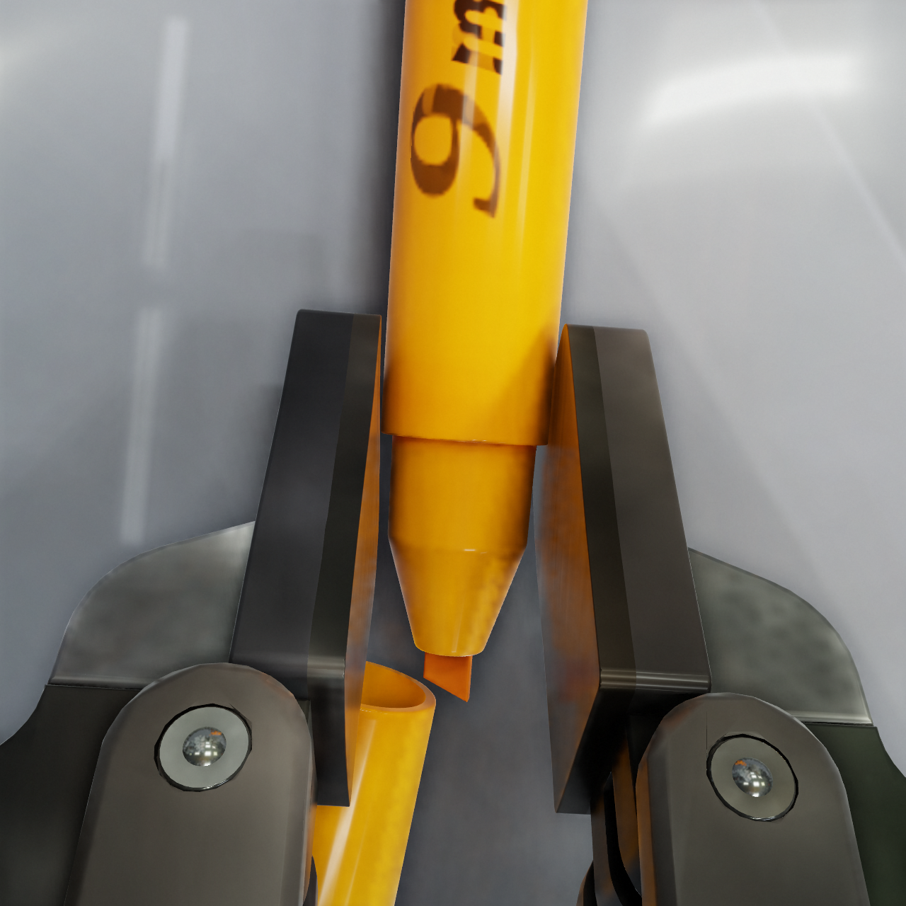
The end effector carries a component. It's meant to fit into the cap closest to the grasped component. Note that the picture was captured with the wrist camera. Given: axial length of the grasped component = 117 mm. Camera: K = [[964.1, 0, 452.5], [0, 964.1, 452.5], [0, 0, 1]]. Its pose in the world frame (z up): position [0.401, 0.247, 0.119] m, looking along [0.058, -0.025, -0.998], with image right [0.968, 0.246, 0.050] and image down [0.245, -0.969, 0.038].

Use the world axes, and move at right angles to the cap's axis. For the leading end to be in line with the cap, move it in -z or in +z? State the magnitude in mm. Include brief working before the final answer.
Move right ≈ -9.2 mm, along [1.00, 0.00, 0.07]
Move away from the camera ≈ 2.5 mm, along [0.07, 0.03, -1.00]
z: -9.2 × 0.07 + 2.5 × -1.0 = -3.1 mm
Answer: 3.1 mm -z
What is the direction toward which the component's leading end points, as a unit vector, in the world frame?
[0.18, -0.98, -0.01]
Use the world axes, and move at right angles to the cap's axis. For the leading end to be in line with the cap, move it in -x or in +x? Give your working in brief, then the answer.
Move right ≈ -9.2 mm, along [1.00, 0.00, 0.07]
Move away from the camera ≈ 2.5 mm, along [0.07, 0.03, -1.00]
x: -9.2 × 1.0 + 2.5 × 0.07 = -9.0 mm
Answer: -x
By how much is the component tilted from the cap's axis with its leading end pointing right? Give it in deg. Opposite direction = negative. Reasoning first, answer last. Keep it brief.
Leading end at (451,697)
50 mm back along its center line: (487,195)
If it were straight, that would be at (578,209)
The difference has a component of 90.9 px left
At about 10.23 px/mm, that's 90.9 / 10.23 = 8.9 mm
Its rear end leans asin(8.9 / 50) = 10° that way, so its leading end points right
Answer: 10
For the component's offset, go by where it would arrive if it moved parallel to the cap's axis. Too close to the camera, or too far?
Too close.
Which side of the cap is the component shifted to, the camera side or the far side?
The camera side, 2.5 mm.
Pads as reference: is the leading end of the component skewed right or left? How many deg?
0 degrees
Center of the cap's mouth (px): (361,681)
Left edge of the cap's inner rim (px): (297,664)
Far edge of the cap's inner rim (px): (369,664)
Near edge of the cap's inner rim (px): (353,702)
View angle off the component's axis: 73 degrees
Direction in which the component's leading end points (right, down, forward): [-0.07, 1.00, 0.05]
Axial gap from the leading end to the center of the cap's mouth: 1.5 mm
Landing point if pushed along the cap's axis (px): (447,711)
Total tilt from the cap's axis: 10 degrees
